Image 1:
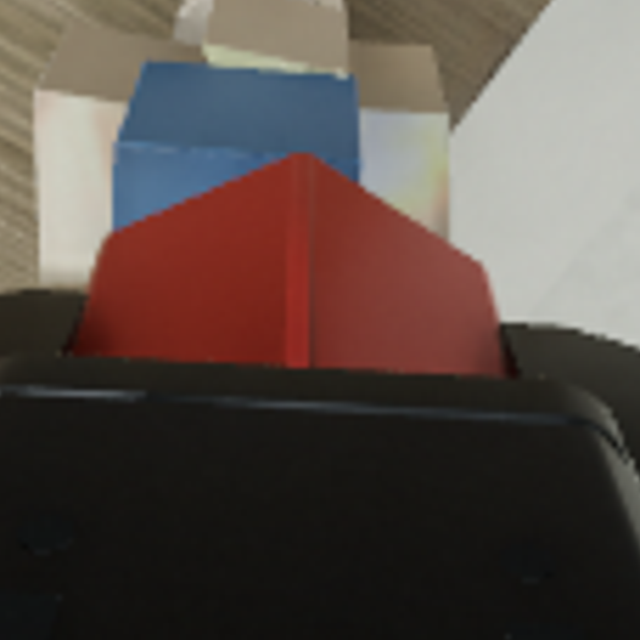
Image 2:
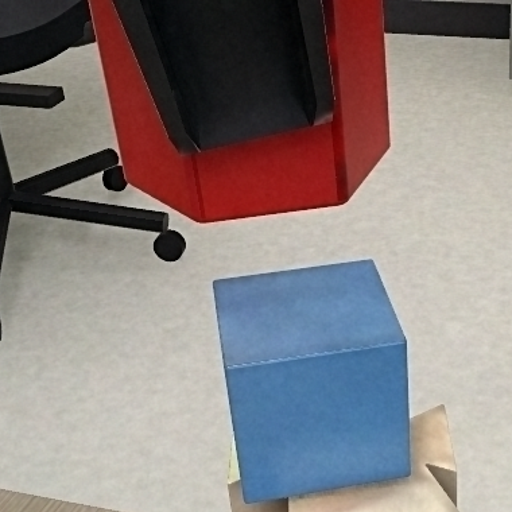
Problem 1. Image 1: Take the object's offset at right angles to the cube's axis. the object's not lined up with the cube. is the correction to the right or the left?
to the left
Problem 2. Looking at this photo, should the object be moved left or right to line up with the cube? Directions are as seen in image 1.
It should be moved left.
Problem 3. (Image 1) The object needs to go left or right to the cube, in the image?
Left
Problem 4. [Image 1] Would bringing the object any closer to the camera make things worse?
Yes
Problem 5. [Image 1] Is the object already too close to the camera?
Yes
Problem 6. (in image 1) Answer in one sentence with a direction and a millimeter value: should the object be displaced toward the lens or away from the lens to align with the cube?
It should be displaced 4.3 mm away from the lens.
